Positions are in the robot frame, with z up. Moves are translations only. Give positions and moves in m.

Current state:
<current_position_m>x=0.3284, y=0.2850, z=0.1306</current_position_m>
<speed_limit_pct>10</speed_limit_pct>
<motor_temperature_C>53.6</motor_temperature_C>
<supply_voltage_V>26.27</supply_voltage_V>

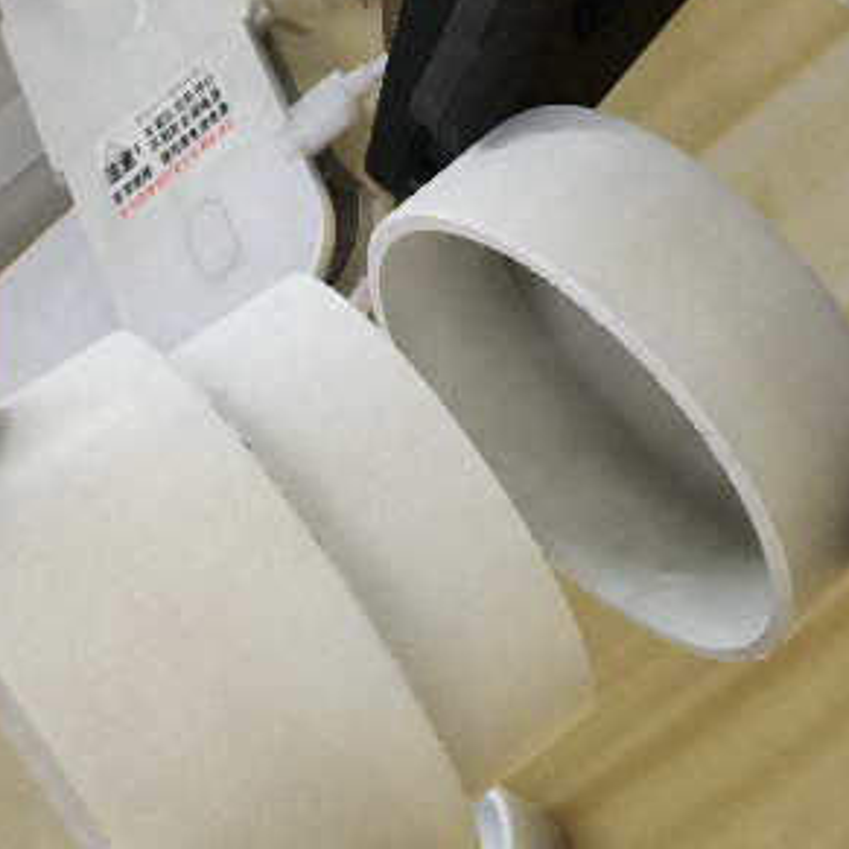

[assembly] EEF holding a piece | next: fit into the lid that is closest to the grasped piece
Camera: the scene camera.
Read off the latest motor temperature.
53.6 C
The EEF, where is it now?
x=0.3284, y=0.2850, z=0.1306
